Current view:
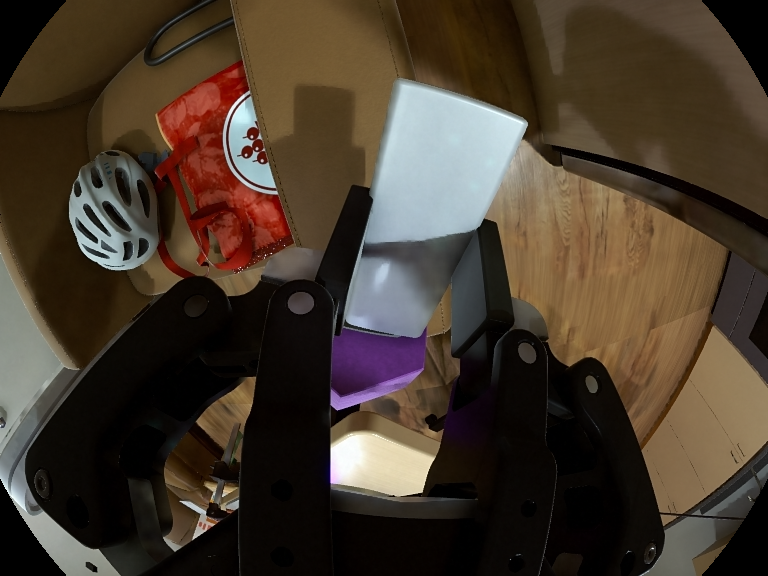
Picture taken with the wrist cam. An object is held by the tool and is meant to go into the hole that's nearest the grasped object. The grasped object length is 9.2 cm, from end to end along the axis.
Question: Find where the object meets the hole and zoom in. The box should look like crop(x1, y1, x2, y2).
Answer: crop(200, 40, 630, 470)
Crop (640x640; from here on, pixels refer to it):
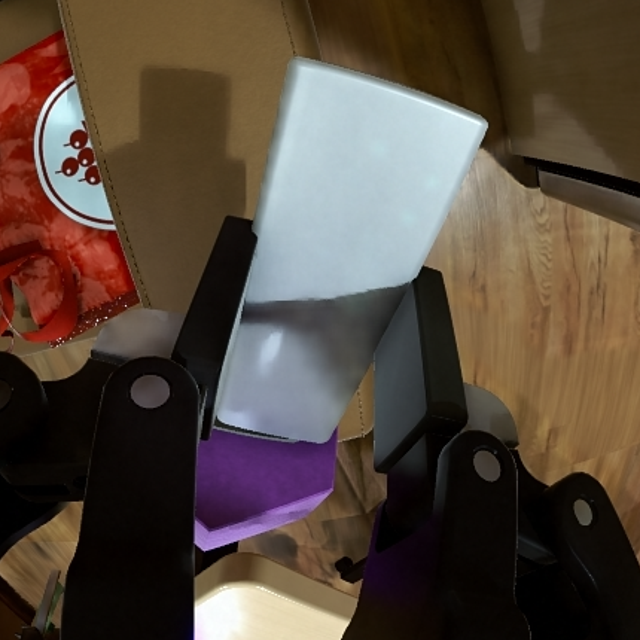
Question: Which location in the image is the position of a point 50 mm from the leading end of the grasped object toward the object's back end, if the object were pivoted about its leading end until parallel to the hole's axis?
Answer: (324, 308)
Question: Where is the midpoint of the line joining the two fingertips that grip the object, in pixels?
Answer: (322, 277)
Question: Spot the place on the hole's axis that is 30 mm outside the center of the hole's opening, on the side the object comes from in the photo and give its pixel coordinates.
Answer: (250, 348)
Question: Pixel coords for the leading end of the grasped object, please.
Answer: (273, 425)
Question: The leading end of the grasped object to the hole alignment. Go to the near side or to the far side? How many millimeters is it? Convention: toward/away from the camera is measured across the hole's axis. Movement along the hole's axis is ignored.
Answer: far side, 1.1 mm
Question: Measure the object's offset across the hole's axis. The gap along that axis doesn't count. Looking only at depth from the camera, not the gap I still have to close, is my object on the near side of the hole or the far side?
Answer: It's on the near side.
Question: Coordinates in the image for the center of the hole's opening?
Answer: (234, 410)
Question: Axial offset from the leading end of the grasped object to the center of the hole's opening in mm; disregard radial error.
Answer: 1.1 mm
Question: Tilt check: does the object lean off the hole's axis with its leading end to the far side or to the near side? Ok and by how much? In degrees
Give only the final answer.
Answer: near side, 7°
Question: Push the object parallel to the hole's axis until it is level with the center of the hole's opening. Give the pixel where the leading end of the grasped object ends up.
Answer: (272, 427)
